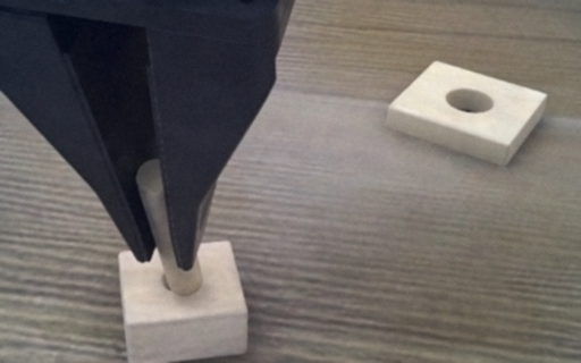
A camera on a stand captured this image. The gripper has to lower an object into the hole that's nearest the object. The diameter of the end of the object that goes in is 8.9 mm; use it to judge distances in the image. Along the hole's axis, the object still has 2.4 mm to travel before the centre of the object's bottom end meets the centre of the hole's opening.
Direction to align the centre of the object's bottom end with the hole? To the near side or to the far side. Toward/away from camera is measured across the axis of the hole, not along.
far side
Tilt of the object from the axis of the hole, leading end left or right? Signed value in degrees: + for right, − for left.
7
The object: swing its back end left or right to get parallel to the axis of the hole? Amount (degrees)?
7° right
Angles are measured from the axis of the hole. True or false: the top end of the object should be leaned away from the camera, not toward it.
True
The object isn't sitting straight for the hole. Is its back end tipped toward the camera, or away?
Toward
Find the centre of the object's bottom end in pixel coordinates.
(186, 281)
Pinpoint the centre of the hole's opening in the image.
(181, 278)
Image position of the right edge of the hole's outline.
(200, 277)
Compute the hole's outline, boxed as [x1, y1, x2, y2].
[162, 266, 200, 291]
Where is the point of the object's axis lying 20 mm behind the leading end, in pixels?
(174, 242)
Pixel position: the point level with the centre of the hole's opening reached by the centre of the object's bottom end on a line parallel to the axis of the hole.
(186, 288)
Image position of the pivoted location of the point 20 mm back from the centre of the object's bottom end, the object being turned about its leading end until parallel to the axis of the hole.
(184, 219)
